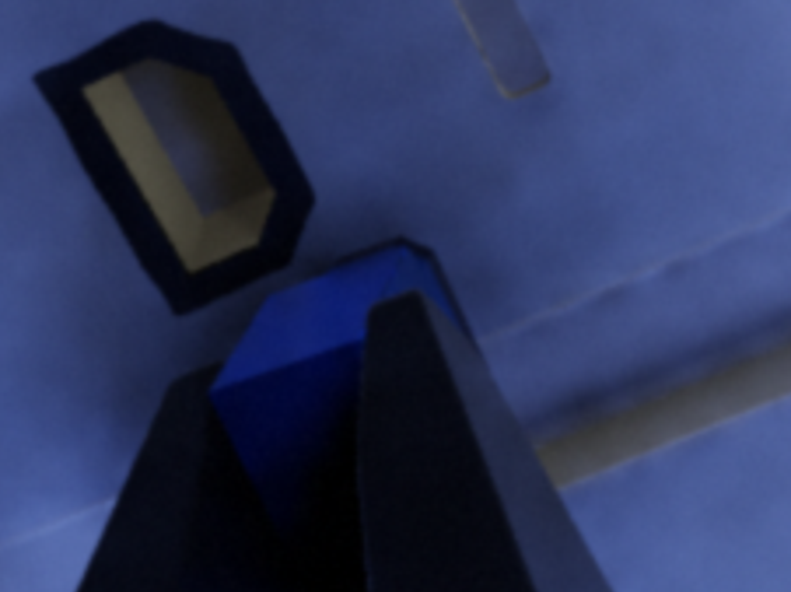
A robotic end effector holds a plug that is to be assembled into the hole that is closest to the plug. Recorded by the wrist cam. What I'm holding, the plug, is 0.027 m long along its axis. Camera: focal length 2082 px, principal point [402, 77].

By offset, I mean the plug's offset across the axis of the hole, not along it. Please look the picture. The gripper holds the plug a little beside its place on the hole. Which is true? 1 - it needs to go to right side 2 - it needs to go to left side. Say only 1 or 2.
2
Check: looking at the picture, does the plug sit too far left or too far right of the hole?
Too far right
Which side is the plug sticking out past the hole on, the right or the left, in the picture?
right
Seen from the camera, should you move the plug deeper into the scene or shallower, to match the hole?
Shallower
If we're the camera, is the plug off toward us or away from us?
away from us
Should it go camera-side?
Yes.
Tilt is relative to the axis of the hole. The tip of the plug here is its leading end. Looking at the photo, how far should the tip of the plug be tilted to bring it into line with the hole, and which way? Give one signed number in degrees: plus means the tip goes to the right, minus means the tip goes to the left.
-11°
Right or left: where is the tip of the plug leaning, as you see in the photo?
right
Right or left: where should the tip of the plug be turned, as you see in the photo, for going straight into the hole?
left
